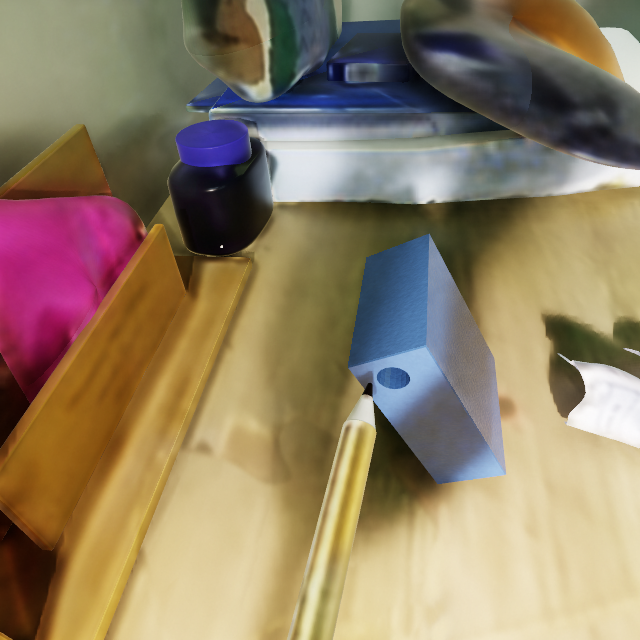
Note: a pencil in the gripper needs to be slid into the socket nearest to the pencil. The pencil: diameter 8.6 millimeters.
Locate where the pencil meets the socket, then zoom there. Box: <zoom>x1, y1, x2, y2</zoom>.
<zoom>300, 290, 480, 470</zoom>
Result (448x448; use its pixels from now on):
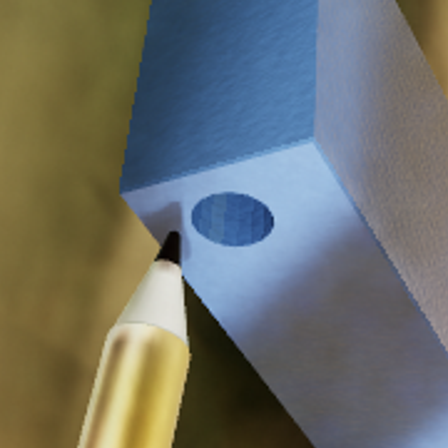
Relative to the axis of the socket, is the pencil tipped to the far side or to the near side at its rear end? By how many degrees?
5° to the far side
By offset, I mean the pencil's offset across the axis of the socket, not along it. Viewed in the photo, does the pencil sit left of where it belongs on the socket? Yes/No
Yes
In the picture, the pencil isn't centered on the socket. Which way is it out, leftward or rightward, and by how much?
Leftward, 6 mm
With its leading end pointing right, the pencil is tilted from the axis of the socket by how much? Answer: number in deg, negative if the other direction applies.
5
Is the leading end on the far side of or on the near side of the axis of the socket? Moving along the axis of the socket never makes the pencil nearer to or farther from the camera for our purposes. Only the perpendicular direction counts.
Near side
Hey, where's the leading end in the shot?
[175, 230]
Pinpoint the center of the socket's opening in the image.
[232, 220]
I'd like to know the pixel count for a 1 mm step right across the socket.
8.9
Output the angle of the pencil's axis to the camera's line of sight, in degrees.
55
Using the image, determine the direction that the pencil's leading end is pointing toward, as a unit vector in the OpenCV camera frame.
[0.25, -0.73, 0.64]
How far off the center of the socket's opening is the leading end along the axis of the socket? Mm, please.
7 mm
